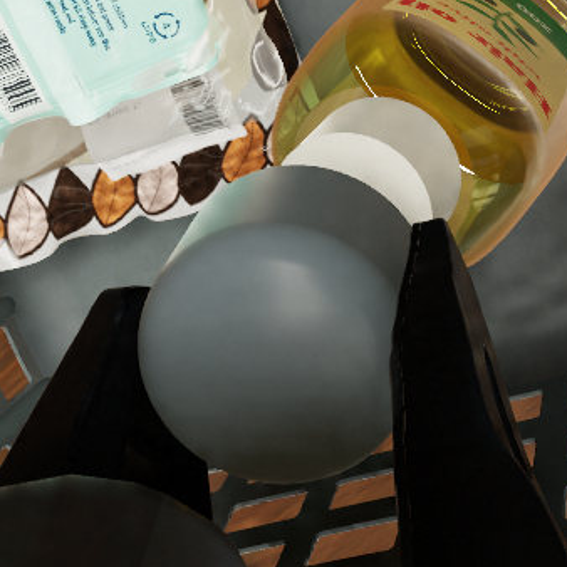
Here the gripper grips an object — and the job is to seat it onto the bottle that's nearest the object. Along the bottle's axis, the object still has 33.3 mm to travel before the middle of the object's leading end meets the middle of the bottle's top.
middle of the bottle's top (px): (346, 217)
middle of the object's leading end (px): (303, 285)
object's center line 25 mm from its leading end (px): (266, 378)
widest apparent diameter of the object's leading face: 255 px
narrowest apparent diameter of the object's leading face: 231 px
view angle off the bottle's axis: 26 degrees
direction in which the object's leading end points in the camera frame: [0.11, -0.27, 0.96]
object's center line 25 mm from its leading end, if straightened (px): (234, 371)
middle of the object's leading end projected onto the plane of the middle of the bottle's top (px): (369, 204)

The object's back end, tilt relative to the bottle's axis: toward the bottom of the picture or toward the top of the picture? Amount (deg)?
down, 1 degree

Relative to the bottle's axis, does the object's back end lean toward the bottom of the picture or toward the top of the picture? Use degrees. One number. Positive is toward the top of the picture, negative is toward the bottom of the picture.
-1

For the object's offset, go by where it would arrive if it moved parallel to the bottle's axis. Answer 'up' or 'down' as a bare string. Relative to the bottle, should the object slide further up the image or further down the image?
down

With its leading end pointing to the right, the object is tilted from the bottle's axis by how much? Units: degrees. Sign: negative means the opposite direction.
-9
